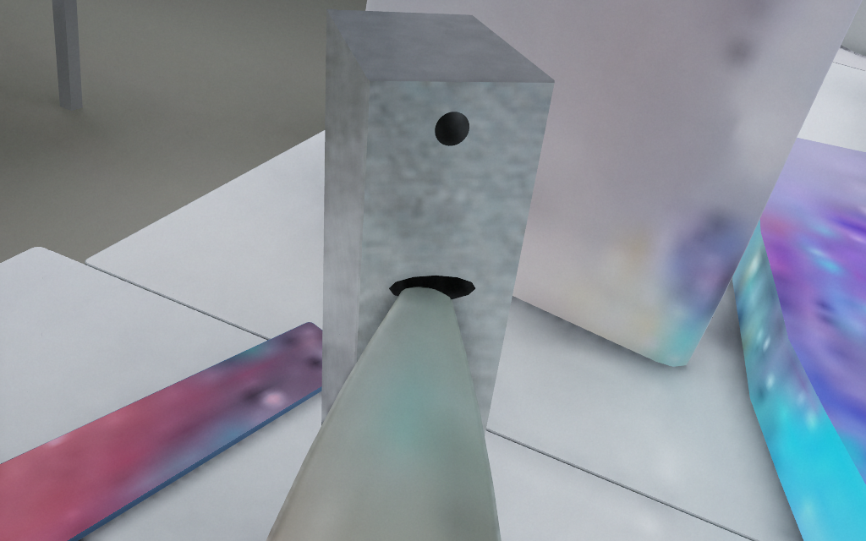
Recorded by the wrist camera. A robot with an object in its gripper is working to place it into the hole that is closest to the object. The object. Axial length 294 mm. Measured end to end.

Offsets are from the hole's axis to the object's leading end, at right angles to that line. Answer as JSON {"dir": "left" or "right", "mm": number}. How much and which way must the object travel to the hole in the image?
{"dir": "right", "mm": 1}

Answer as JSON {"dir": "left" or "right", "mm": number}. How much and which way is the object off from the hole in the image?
{"dir": "left", "mm": 1}

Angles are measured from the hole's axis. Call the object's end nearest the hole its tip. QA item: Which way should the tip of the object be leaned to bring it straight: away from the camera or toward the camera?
The tip should be leaned 10° toward the camera.

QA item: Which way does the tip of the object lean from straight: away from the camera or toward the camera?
The tip leans 10° away from the camera.

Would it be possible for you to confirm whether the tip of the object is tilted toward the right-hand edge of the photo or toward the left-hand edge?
It is tilted toward the right-hand edge.

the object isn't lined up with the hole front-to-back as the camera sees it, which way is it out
forward, toward the camera

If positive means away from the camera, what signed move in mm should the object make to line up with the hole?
+3 mm
